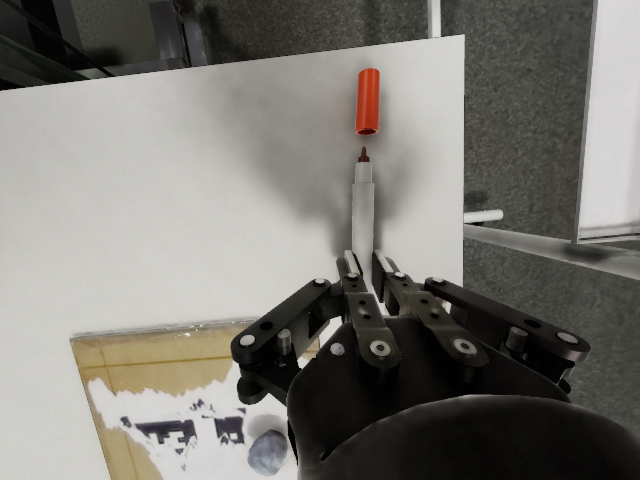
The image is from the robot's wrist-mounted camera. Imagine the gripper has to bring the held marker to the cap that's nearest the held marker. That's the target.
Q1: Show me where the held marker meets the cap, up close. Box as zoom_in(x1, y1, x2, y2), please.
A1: zoom_in(310, 110, 410, 210)
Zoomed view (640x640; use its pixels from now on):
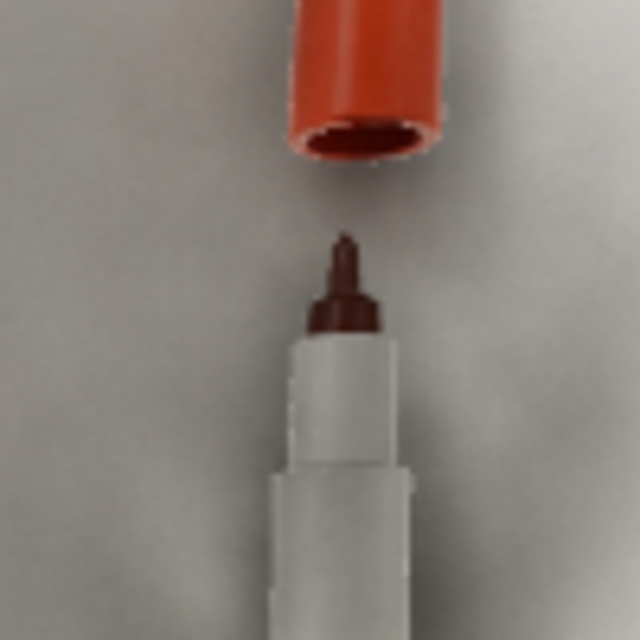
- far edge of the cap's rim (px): (362, 157)
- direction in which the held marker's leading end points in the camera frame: [-0.01, -0.99, -0.12]
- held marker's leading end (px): (345, 228)
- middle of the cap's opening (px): (363, 141)
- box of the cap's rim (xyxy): [307, 124, 420, 157]
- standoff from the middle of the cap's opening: 8.8 mm
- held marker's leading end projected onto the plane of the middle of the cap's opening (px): (348, 142)
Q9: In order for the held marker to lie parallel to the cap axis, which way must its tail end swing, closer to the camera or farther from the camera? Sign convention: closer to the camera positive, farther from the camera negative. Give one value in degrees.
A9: -3
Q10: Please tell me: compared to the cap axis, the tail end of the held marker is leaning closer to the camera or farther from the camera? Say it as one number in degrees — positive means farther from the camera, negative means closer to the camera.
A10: -3
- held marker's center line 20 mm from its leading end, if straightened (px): (338, 418)
